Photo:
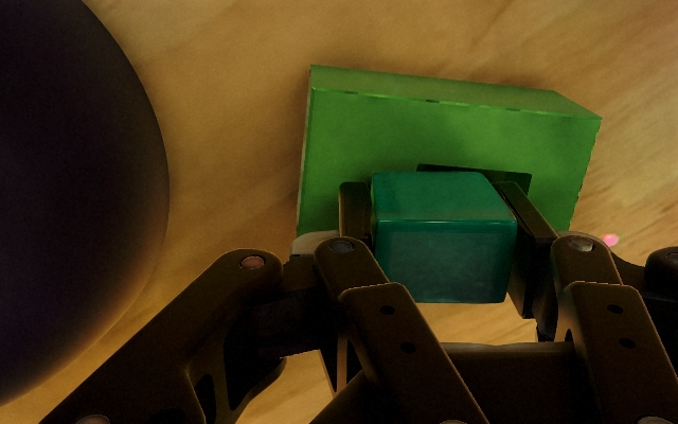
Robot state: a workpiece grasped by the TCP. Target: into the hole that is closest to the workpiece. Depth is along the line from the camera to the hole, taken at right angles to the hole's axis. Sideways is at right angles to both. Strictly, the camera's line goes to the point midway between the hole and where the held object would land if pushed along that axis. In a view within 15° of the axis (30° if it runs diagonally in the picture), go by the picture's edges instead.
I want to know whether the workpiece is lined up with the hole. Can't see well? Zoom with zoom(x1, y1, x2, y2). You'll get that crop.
zoom(190, 20, 580, 410)
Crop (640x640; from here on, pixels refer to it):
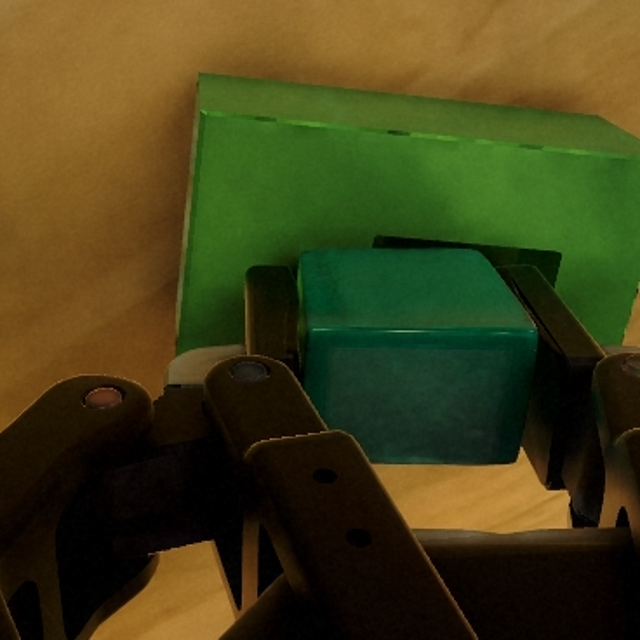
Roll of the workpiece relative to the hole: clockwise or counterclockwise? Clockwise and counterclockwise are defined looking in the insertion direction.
Counterclockwise
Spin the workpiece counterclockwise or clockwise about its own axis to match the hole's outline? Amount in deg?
6° clockwise
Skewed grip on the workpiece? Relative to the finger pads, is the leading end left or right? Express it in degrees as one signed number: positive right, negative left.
+1
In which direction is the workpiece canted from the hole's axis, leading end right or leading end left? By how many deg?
3° right
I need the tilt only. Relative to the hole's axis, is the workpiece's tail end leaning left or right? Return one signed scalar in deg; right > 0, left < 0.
-3
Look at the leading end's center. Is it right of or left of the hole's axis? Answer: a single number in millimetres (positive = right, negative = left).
-11.0
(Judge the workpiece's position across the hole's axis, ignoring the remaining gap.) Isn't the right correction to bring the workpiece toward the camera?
No
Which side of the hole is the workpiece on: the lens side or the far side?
the lens side
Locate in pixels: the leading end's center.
[385, 311]
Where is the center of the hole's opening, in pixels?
[454, 311]
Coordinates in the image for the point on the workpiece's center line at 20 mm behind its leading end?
[402, 362]
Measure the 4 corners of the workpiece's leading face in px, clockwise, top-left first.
[296, 245], [484, 246], [469, 373], [292, 372]
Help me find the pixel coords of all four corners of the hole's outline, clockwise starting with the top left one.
[373, 234], [564, 252], [529, 382], [349, 368]
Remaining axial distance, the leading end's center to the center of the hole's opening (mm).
2.6 mm
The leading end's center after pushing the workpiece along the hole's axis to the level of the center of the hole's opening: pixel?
[382, 305]
